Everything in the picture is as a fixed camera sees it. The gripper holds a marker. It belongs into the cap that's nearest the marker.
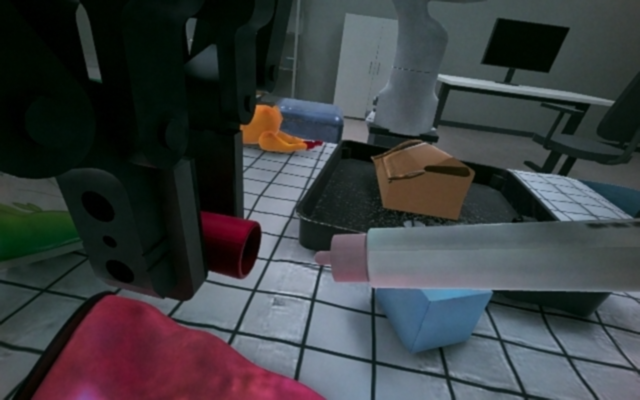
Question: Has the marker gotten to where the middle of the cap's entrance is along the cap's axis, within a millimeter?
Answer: no

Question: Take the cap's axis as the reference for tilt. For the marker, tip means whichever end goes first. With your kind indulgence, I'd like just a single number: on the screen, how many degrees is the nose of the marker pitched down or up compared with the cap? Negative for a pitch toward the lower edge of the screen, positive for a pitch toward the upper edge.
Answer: -12.4°

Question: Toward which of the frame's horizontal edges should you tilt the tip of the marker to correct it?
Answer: Toward the top edge
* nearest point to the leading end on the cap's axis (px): [312, 264]
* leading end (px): [314, 258]
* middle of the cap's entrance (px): [251, 250]

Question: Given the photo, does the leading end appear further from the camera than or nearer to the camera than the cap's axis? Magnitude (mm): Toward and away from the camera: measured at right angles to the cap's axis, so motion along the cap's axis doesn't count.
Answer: 1 mm further
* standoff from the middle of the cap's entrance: 18 mm
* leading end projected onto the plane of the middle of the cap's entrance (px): [253, 244]
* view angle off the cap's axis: 72.6 degrees

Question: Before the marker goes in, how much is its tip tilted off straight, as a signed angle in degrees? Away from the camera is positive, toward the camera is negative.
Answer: +12.7°

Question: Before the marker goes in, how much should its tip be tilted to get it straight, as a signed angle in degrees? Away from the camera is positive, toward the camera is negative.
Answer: -12.7°
